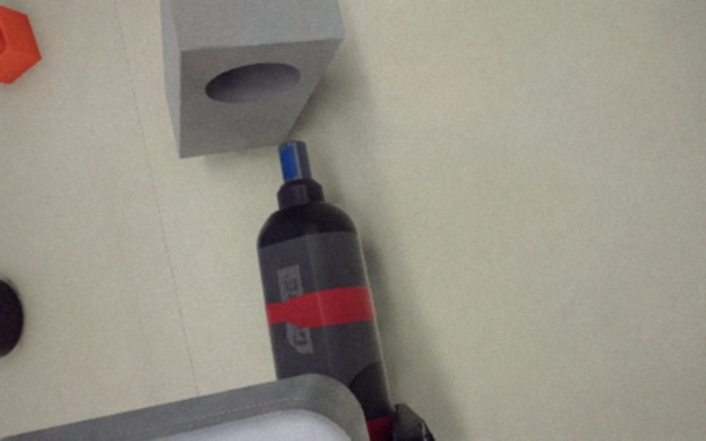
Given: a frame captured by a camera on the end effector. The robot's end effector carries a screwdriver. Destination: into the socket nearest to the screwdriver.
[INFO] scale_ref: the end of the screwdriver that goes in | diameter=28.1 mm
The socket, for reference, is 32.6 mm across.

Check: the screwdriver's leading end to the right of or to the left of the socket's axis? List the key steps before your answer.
Leading end at (292, 146), socket at (253, 84)
Gap along the axis ≈ 21.0 mm
Pushed straight in, it lands at (279, 90)
Its miss has a component of 23.5 px to the right
Scale that way ≈ 2.89 px/mm
Offset = 23.5 / 2.89 = 8.1 mm
Answer: right

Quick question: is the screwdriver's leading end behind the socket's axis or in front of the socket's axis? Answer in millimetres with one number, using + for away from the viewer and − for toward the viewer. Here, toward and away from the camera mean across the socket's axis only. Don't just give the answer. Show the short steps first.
Leading end at (292, 146), socket at (253, 84)
Gap along the axis ≈ 21.0 mm
Pushed straight in, it lands at (279, 90)
Its miss has a component of 10.6 px away from the viewer
Scale that way ≈ 1.07 px/mm
Offset = 10.6 / 1.07 = 9.9 mm
Answer: 9.9

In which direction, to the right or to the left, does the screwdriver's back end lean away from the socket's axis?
left

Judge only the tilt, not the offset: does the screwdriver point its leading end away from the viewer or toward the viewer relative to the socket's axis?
away
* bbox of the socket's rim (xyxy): [204, 62, 300, 103]
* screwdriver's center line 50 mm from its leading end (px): (316, 285)
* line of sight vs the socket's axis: 68 degrees
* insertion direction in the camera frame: [-0.23, -0.97, 0.10]
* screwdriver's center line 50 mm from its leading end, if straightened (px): (323, 284)
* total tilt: 7 degrees
